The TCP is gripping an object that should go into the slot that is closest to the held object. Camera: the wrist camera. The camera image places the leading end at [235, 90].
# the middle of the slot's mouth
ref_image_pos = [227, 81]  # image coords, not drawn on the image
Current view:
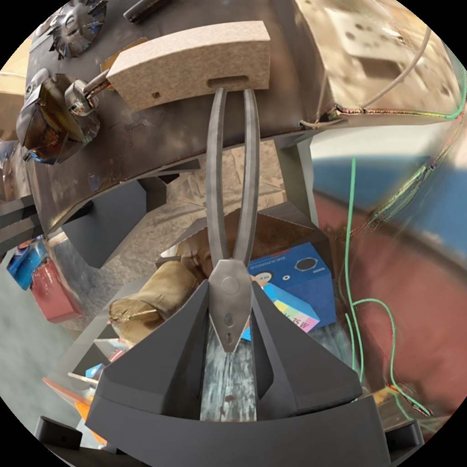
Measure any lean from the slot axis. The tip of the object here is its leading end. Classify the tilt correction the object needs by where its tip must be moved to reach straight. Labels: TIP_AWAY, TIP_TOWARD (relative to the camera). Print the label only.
TIP_AWAY

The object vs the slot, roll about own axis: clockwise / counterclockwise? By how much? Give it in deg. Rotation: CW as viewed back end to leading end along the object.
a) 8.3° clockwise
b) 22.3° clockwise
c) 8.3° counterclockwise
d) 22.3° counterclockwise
a

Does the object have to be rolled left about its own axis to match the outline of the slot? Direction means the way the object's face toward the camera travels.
yes
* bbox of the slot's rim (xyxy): [205, 75, 250, 88]
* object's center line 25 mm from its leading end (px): [234, 119]
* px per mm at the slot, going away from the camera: 1.0
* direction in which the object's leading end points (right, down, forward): [0.03, -1.00, 0.01]
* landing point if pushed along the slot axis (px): [234, 81]
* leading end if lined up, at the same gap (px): [227, 91]
